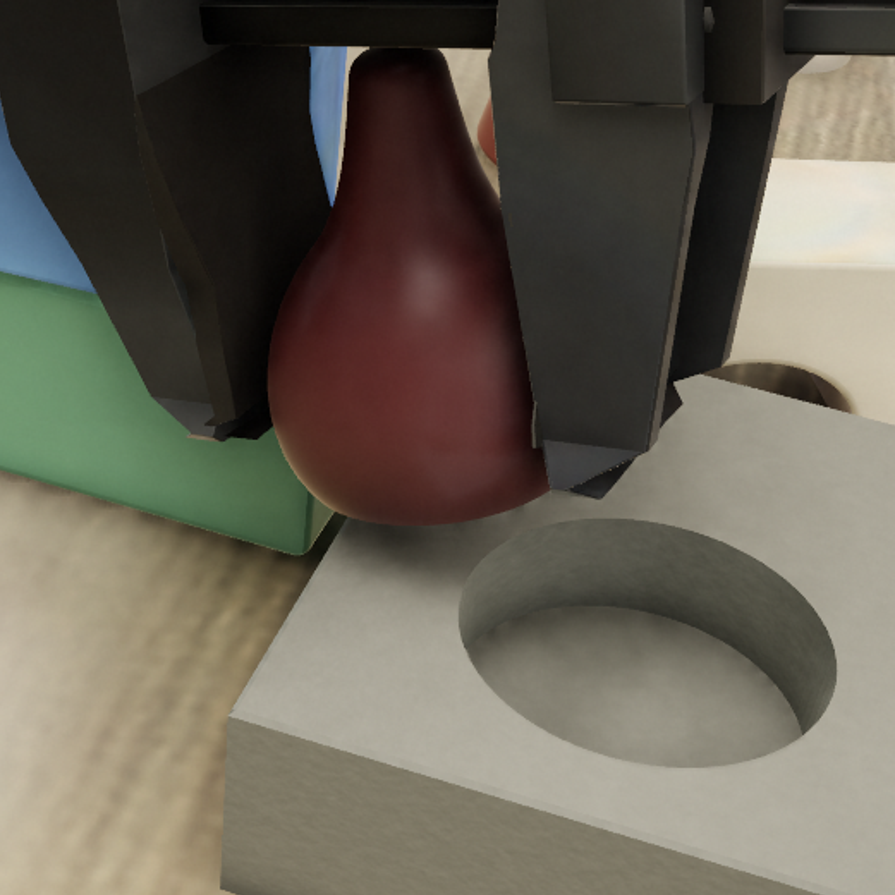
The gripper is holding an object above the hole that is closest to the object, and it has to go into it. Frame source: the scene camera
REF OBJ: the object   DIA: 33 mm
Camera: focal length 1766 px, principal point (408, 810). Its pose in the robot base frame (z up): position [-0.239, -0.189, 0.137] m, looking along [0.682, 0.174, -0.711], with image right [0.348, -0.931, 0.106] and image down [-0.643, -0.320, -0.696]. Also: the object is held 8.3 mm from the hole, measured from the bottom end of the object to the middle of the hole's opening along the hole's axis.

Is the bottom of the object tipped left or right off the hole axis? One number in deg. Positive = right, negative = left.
+14
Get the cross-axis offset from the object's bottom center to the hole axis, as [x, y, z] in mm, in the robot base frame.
[-6.0, -25.5, 0.0]
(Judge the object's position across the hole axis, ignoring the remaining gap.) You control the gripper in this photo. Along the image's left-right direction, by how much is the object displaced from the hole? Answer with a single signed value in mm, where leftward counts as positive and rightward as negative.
+23.9 mm
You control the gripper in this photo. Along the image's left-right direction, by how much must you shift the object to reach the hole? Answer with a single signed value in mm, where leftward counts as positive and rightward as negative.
-23.9 mm
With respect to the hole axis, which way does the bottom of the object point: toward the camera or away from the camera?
Toward
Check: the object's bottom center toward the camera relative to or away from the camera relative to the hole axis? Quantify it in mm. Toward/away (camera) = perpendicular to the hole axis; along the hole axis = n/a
Away, 10.6 mm
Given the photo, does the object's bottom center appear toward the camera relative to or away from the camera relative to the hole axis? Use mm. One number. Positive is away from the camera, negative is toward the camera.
+10.6
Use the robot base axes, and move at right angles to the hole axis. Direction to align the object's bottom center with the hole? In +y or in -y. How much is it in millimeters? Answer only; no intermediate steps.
-y, 25.5 mm
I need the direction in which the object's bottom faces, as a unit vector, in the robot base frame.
[-0.08, -0.26, -0.96]
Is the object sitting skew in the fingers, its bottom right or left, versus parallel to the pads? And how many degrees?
0 deg
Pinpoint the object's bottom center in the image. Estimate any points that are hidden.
(442, 462)
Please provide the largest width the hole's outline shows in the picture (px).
385 px
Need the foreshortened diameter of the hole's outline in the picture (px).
238 px
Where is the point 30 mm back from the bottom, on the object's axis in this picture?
(408, 165)
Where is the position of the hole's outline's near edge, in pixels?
(631, 762)
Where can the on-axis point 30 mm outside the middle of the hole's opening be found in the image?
(716, 375)
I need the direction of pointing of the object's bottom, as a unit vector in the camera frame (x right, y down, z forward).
[0.11, 0.80, 0.59]
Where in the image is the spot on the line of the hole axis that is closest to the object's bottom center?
(664, 568)
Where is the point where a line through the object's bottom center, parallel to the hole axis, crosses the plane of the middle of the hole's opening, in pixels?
(432, 528)
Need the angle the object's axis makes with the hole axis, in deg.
16 deg
